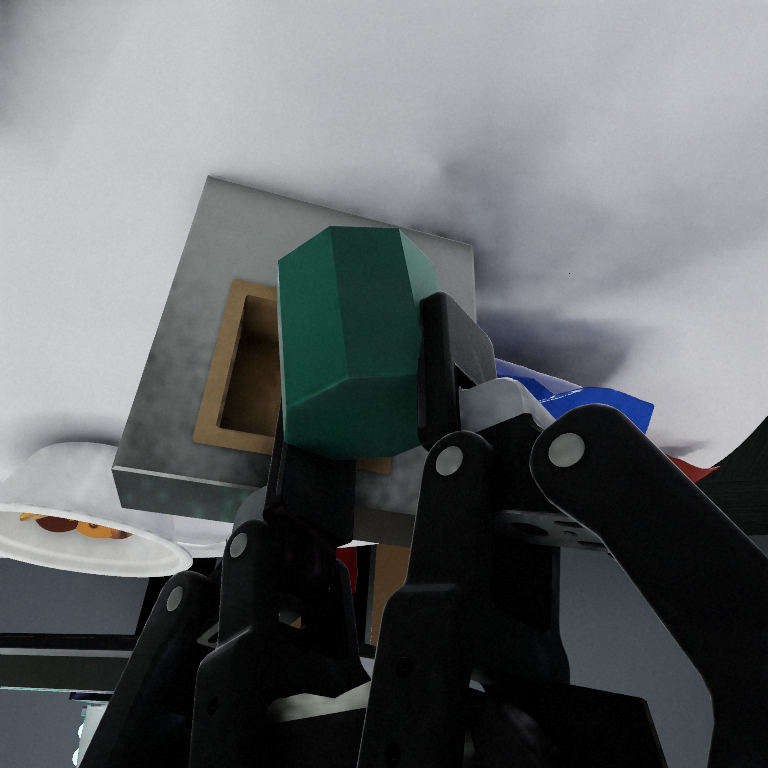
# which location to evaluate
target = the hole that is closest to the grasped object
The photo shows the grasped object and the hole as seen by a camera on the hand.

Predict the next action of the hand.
Swing the grasped object's tail end 7 degrees right, pivoting on its leading end. Turn it 11 degrees clockwise, as seen from its tail end. Move the grasped object 13 mm left and 11 mm away from the camera. Then push it straight in.
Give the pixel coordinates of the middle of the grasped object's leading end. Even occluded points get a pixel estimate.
[352, 389]
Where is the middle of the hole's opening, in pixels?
[307, 370]
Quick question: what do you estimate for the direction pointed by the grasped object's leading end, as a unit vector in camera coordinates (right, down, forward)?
[-0.17, 0.53, 0.83]
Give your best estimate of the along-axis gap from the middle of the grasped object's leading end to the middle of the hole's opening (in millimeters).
17
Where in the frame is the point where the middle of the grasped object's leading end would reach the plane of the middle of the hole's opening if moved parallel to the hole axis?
[338, 418]
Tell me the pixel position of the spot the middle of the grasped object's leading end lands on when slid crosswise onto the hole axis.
[318, 337]
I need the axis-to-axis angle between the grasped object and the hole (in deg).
7
